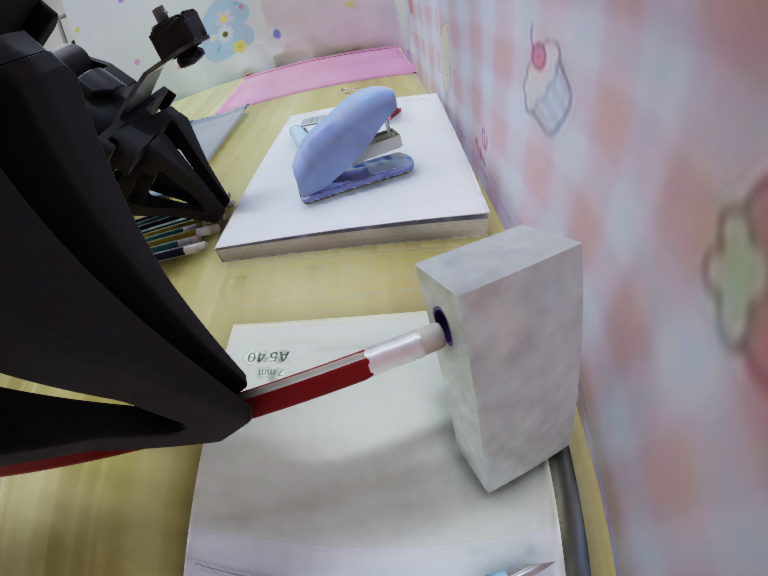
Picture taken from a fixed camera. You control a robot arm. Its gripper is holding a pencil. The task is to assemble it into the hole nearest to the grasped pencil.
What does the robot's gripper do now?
Move the pencil 1.7 mm toward the top of the picture and 2.0 mm nearer to the camera. Then push it straight in.
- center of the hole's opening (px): (442,324)
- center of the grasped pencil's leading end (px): (441,333)
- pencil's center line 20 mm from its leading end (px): (363,363)
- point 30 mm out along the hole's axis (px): (322,372)
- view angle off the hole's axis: 74°
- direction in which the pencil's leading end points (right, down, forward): [0.93, -0.33, 0.17]
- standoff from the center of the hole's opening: 0.6 mm
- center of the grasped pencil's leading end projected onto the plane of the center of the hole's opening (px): (443,332)
